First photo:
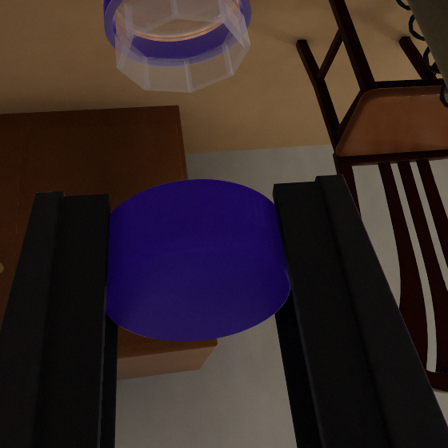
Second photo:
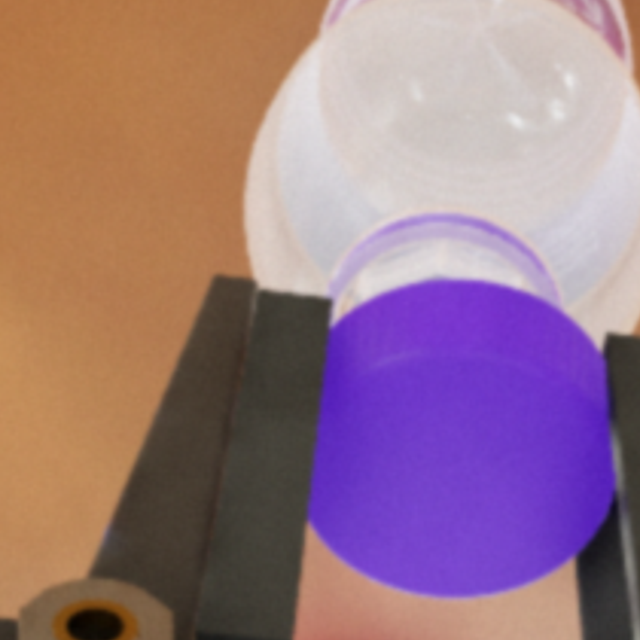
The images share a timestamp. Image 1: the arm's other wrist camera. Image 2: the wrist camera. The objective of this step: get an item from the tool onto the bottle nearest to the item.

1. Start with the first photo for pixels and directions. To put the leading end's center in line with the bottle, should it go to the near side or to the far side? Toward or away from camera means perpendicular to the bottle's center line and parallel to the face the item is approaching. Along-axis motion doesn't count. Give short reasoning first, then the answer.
The first photo: leading end at (192, 236), bottle at (183, 56)
The second photo: leading end at (457, 410), bottle at (437, 370)
Let g be the gap along the axis, d the offset away from the first photo's camera, and s the offset to the right in the first photo
s ≈ -2.8 mm
In the first photo it looks 32.2 mm out along the axis: 0.81 g + 0.59 d + 0.01 s = 32.2
In the second photo it looks 3.8 mm out along the axis: 0.35 g - 0.93 d + 0.04 s = 3.8
Solving: g = 33.6 mm, d = 8.5 mm
Final answer: near side
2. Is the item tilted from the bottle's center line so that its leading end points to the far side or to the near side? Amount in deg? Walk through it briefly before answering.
If it were straight, the item would be seen about 72° from end-on
It's seen about 57° from end-on
Its rear end leans 72 - 57 = 15° to the near side, so its leading end points to the far side
Final answer: 15° to the far side
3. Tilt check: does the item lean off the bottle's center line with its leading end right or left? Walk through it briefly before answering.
Leading end at (192, 236)
10 mm back along its center line: (196, 289)
If it were straight, that would be at (200, 294)
The difference has a component of 2.3 px left
At about 5.97 px/mm, that's 2.3 / 5.97 = 0.4 mm
Its rear end leans asin(0.4 / 10) = 2° that way, so its leading end points right
Final answer: right
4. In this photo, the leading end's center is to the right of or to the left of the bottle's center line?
left
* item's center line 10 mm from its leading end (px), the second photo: (455, 471)
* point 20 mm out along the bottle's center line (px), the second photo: (430, 434)
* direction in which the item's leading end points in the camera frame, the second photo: [-0.03, -0.54, 0.84]
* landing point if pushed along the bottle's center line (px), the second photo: (466, 305)
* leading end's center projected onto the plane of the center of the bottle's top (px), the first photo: (173, 81)
